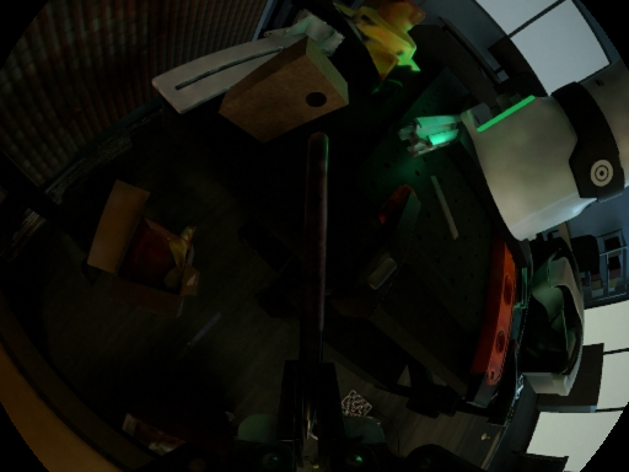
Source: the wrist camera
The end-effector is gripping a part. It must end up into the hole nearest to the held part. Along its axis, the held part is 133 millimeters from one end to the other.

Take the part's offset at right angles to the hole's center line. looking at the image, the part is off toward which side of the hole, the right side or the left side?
the right side
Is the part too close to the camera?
No.
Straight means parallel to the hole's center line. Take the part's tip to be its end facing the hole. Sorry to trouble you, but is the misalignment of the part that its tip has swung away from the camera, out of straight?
No
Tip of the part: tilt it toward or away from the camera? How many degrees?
Away, 6°
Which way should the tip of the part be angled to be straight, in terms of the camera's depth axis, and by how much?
Away from the camera, 6°
